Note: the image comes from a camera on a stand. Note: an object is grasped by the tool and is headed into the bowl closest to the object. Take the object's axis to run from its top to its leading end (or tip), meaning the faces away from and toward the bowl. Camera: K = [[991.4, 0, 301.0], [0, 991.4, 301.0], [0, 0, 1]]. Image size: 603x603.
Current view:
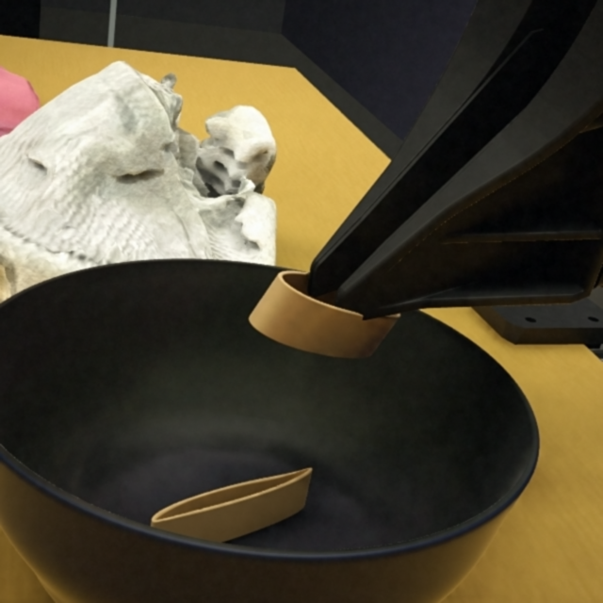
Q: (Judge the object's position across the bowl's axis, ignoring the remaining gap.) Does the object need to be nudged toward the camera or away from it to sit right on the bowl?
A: Away from it

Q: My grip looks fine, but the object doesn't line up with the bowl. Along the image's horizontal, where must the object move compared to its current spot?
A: To the left of it.

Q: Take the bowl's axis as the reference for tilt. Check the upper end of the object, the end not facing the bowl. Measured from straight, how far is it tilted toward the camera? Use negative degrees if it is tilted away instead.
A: -3°

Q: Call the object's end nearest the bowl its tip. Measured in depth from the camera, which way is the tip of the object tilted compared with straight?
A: Toward the camera

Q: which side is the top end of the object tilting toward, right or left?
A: right

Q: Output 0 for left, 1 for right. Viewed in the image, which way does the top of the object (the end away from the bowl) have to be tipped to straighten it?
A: 0

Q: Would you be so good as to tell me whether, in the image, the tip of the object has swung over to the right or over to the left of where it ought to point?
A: It has swung 24° over to the left.
